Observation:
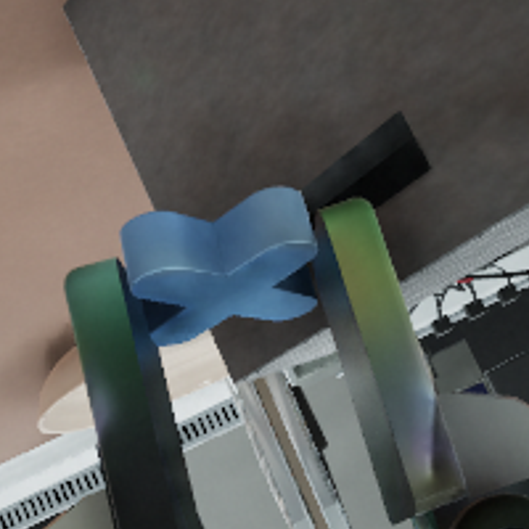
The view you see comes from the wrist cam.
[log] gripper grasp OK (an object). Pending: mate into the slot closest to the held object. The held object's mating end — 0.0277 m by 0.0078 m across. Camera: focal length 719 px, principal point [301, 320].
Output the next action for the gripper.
Tilt the object's back end 14° toward the bottom of the picture and 4° toward the viewer, pivoting on its leading end. Move the object 1.31 cm toward the top of the picture and 0.23 cm toward the viewer. Then slide it straight in.
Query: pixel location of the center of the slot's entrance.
[341, 195]
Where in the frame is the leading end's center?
[302, 288]
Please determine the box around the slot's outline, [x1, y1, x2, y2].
[266, 109, 431, 268]
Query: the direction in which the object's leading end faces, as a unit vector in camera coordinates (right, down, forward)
[0.68, 0.09, 0.73]
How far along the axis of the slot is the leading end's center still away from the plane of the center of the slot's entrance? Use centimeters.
0.95 cm
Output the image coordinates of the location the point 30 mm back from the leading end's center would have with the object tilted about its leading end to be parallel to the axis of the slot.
[143, 320]
